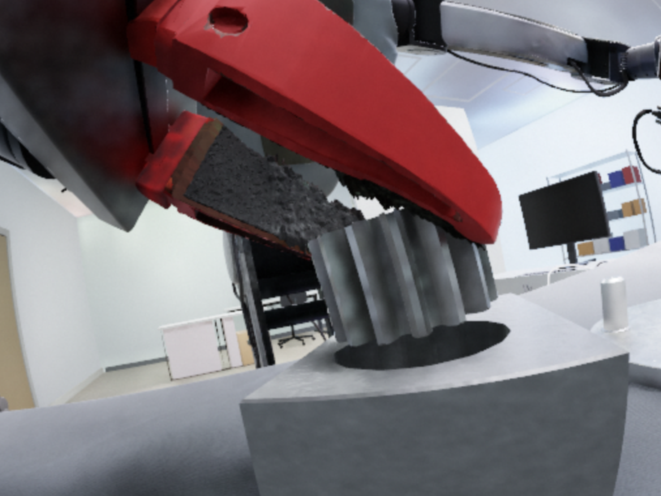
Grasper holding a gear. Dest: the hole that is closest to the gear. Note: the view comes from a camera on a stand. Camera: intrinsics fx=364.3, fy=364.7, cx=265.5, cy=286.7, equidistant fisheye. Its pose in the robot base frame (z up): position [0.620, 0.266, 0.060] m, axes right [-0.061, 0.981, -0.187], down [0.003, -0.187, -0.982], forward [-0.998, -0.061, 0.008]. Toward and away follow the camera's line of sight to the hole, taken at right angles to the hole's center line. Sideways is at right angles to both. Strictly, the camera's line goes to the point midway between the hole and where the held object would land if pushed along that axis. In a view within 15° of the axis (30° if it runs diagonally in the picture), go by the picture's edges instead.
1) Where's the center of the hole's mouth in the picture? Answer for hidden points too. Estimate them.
(420, 341)

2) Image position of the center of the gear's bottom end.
(416, 316)

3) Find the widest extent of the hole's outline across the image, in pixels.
181 px

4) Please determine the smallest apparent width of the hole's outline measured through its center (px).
41 px

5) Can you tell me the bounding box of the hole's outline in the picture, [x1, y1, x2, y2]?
[332, 320, 510, 369]

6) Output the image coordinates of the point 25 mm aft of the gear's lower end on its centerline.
(389, 219)

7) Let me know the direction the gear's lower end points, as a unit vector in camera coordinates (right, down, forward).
[0.29, 0.96, 0.01]

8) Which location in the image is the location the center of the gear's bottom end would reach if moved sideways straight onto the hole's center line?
(417, 316)

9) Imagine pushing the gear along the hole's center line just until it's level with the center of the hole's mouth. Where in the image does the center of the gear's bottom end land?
(420, 341)

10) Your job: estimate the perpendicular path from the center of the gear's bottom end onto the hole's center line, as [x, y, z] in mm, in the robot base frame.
[-0.2, 0.3, 0.0]

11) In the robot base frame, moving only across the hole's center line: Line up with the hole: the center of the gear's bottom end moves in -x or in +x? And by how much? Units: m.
-x, 0.0002 m

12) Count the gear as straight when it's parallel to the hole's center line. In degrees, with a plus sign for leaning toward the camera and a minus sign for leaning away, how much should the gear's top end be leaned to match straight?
-4°

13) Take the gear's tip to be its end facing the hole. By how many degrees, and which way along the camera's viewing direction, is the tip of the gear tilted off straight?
4° away from the camera

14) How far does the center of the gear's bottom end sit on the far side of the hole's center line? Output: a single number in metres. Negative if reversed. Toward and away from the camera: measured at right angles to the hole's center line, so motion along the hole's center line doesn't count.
-0.0003

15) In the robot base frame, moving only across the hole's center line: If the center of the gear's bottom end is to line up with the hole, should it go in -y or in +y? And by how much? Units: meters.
+y, 0.0003 m

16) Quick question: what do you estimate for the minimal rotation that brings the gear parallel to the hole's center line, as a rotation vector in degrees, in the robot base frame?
[-6, -2, 0]

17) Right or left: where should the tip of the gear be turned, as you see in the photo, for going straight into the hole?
left

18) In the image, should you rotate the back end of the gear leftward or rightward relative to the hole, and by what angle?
Rightward, 5°
